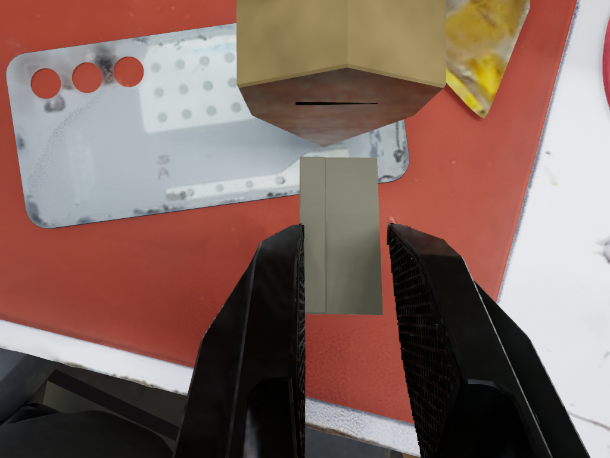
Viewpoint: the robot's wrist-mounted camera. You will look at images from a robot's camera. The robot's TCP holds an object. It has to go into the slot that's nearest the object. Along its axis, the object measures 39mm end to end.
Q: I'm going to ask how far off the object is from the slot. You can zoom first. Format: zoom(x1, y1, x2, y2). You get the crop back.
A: zoom(150, 0, 530, 380)
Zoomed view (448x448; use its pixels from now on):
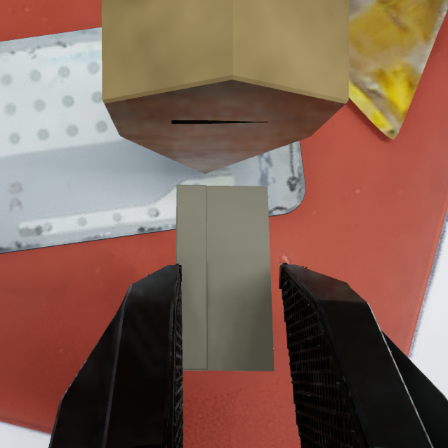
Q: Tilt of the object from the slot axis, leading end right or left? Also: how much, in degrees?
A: 1° left
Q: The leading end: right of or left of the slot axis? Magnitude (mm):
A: 0.5 mm right
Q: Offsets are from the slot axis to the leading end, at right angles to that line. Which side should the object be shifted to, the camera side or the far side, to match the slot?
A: The far side, 1.6 mm.
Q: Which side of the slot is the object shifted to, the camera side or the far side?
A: The camera side, 1.6 mm.
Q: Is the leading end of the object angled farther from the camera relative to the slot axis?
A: Yes
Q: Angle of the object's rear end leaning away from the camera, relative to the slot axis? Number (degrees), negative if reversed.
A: -16
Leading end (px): (222, 185)
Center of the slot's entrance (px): (219, 122)
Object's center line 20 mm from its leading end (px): (223, 276)
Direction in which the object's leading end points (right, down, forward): [0.01, -0.97, 0.26]
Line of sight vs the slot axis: 75°
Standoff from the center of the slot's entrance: 14.0 mm
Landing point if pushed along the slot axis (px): (222, 120)
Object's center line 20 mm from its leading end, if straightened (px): (221, 279)
